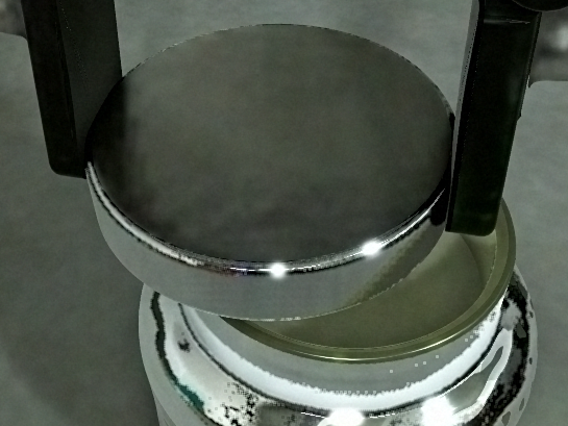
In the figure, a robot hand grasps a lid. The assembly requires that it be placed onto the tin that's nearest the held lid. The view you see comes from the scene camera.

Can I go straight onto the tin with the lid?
Not yet. Shift the lid 13.1 mm to the right and 3.4 mm toward the viewer. Then push it straight on.

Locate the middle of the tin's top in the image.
(339, 216)

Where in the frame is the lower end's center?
(268, 177)

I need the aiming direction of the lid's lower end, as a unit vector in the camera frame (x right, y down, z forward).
[0.10, 0.71, 0.70]

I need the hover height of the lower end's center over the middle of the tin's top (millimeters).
5.8

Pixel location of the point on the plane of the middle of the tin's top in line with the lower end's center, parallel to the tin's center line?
(268, 199)

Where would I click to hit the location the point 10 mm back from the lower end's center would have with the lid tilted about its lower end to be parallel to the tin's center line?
(268, 136)
